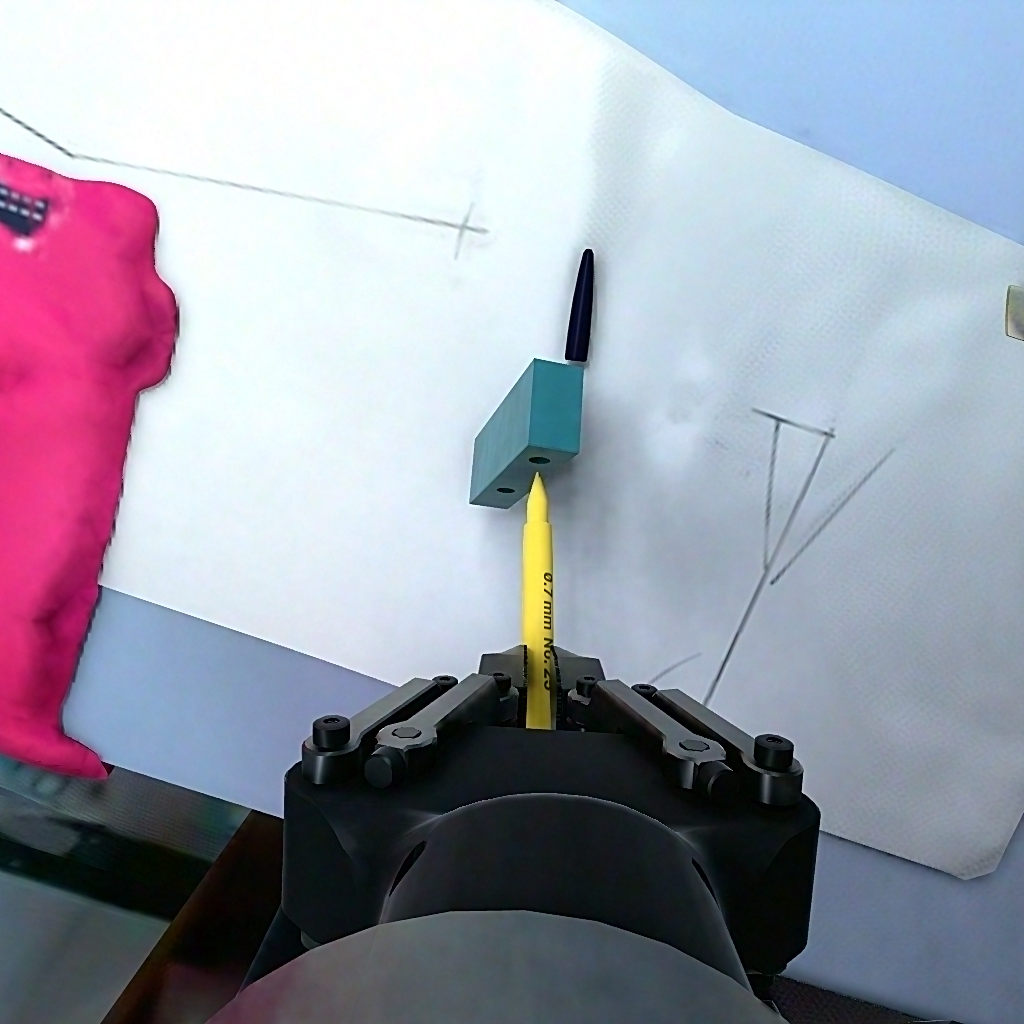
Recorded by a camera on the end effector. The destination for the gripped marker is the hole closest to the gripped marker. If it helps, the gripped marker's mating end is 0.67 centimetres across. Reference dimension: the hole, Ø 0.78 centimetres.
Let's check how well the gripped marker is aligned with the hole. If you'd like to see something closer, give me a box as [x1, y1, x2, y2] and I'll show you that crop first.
[480, 430, 620, 570]
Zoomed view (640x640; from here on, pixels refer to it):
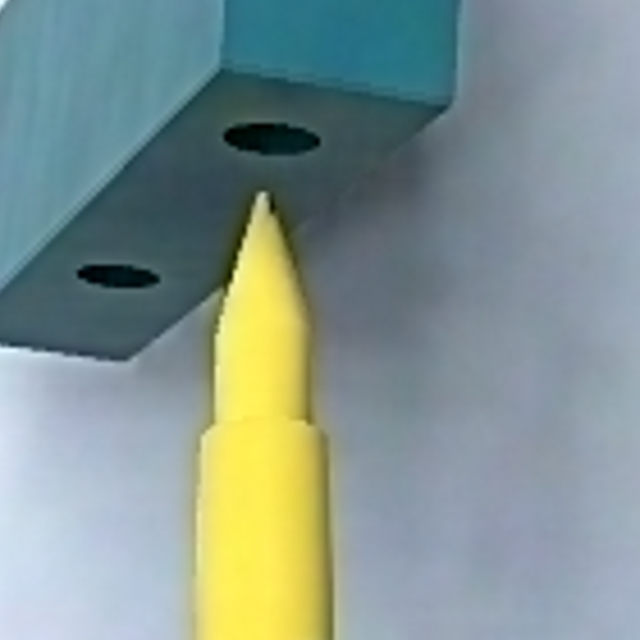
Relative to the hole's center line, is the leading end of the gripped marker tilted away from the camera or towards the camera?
Away
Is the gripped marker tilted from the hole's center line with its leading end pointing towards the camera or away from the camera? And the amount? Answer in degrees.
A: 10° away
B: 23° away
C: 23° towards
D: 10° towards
A
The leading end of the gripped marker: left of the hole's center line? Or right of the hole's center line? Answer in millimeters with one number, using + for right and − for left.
-0.3
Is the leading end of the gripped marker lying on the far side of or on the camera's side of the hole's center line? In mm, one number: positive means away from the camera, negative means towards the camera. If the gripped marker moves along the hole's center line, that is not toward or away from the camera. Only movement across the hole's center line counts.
6.2
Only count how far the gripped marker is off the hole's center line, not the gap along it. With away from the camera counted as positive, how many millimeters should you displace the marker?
-6.2 mm
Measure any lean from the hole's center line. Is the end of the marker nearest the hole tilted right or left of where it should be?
left
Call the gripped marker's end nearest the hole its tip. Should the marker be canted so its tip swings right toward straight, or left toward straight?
Right
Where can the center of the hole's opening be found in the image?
(271, 139)
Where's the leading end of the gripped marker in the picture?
(264, 190)
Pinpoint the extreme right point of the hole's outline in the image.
(320, 142)
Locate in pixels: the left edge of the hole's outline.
(222, 136)
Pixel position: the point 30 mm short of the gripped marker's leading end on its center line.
(264, 537)
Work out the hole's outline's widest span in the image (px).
98 px
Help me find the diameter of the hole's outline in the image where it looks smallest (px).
30 px
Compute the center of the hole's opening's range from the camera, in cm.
25.5 cm
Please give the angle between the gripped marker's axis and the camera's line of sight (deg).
63°
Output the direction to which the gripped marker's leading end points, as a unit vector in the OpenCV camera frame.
[0.01, -0.92, 0.40]
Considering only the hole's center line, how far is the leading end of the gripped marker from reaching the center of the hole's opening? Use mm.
2.4 mm
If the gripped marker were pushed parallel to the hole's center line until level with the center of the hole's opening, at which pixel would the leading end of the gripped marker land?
(266, 162)
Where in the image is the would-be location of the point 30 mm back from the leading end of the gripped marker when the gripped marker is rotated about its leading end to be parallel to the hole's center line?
(239, 554)
